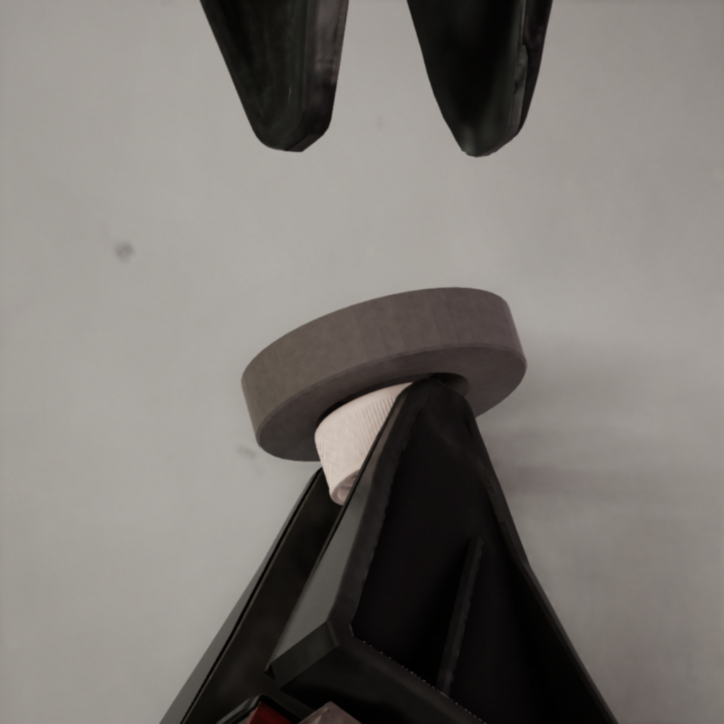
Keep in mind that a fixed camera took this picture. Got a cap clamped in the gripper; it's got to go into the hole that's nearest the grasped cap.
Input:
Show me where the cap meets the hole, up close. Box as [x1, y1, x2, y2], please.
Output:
[200, 270, 530, 600]
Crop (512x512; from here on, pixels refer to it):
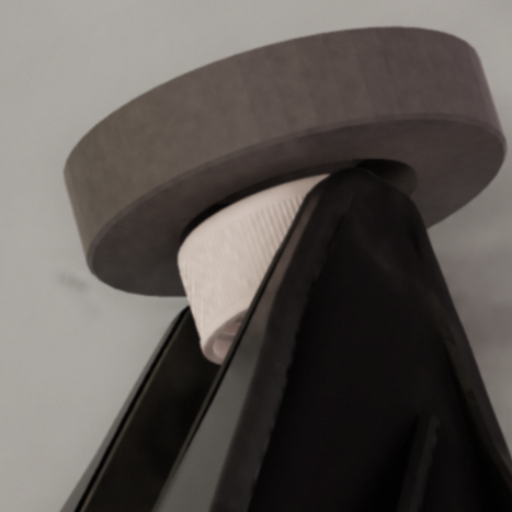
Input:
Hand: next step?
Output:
Tilt the cap's rear end 2.4 degrees to the left, pivoting on its leading end. Move the cap 2.4 mm to the right and 4.5 mm further from the camera. Then push it straight in.
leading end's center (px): [282, 219]
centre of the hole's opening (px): [299, 211]
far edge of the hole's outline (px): [309, 248]
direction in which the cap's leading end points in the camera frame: [-0.30, -0.89, 0.34]
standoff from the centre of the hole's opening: 1.9 mm
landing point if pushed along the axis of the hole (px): [278, 205]
